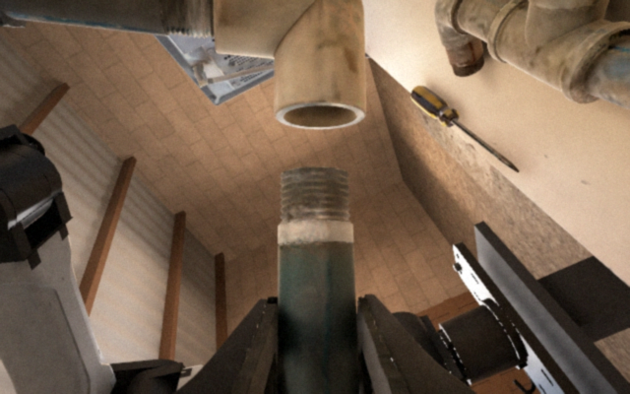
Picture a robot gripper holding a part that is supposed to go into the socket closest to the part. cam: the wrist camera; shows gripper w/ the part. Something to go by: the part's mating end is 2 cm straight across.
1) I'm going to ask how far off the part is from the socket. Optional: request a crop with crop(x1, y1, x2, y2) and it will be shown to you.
crop(170, 4, 560, 394)
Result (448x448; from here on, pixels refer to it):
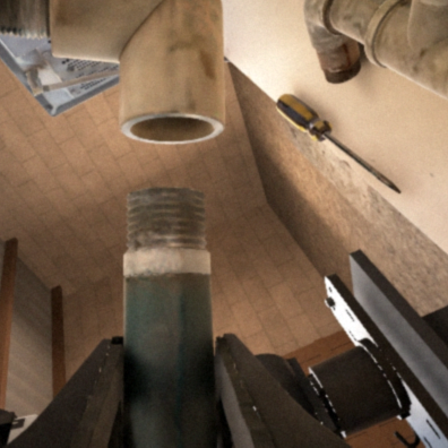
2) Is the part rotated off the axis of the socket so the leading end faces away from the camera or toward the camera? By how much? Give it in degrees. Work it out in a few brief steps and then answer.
Leading end at (165,197)
50 mm back along its center line: (169,407)
If it were straight, that would be at (167,400)
The difference has a component of 9.4 px toward the camera
At about 1.56 px/mm, that's 9.4 / 1.56 = 6.0 mm
Its rear end leans asin(6.0 / 50) = 7° that way, so its leading end points away from the camera
Final answer: Away, 7°
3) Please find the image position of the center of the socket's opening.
(172,130)
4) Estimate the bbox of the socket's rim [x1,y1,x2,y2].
[131, 117, 212, 141]
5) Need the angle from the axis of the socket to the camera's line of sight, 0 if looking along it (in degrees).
73°
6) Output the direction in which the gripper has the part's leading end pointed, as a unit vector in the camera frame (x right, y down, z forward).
[-0.02, -0.98, 0.19]
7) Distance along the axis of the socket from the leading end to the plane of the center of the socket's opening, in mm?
17.6 mm
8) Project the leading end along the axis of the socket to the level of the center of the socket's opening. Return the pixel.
(165,128)
